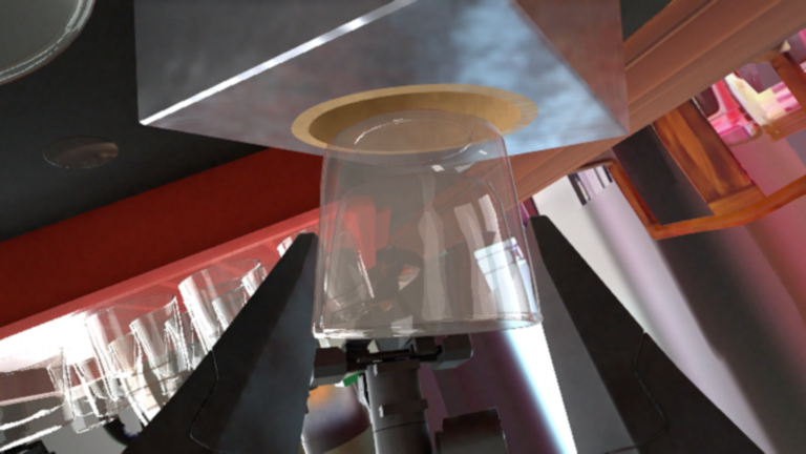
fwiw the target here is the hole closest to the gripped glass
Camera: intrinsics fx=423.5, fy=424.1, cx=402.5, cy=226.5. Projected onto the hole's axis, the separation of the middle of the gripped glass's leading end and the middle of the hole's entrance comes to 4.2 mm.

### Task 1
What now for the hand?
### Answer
Swing the gripped glass's back end 9° away from the camera, pivoting on its leading end. Move the gripped glass 2.5 mm away from the camera. Then slide it straight in.
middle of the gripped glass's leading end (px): (415, 142)
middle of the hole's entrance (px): (414, 128)
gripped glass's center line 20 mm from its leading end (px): (419, 216)
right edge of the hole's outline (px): (519, 121)
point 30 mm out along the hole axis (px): (421, 240)
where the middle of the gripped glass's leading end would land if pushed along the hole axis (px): (414, 126)
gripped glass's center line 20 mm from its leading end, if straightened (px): (420, 218)
